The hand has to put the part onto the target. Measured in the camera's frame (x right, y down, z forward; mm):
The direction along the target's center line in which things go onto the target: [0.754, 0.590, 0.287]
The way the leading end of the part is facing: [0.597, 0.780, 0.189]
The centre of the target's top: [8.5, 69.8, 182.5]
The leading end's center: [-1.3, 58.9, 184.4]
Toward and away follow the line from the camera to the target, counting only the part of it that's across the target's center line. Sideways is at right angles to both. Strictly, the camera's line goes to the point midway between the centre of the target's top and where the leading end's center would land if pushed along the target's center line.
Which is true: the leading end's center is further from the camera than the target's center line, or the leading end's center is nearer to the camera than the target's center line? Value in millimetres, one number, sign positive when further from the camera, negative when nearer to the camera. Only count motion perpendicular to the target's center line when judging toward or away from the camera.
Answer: 5
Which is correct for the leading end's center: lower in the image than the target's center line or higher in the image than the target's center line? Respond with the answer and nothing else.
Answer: higher
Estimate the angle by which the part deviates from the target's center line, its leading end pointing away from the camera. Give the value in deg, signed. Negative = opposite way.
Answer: -1
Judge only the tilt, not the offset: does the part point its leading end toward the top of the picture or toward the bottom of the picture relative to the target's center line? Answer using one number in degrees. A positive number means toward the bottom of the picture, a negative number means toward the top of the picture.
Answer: 15
